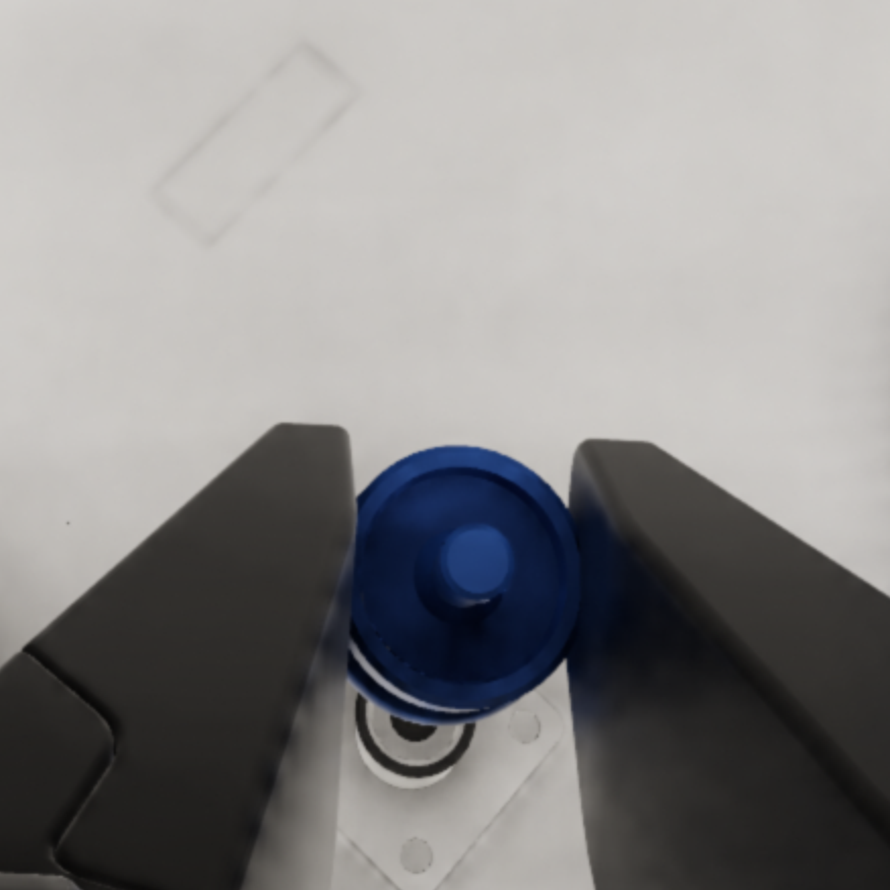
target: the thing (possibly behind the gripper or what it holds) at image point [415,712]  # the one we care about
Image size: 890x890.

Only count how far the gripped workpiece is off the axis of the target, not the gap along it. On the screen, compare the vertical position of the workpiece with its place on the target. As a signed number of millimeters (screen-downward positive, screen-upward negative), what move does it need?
+4.3 mm
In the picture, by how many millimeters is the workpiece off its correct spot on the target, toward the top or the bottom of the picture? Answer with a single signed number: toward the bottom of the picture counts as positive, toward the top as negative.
-4.3 mm
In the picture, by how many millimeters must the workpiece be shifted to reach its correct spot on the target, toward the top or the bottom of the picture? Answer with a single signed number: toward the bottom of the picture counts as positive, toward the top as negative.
+4.3 mm
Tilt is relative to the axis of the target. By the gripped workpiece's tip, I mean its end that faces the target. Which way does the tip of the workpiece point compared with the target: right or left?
Left
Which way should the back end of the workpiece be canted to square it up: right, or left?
It should be canted left.
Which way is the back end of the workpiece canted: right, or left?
It's canted right.
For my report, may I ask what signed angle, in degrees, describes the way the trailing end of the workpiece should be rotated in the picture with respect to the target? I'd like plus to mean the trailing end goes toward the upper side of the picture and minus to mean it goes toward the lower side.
+4°
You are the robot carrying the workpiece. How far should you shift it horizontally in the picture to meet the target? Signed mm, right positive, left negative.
-0.6 mm
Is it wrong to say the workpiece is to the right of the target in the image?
No
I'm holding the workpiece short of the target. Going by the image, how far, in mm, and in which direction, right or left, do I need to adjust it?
0.6 mm, left
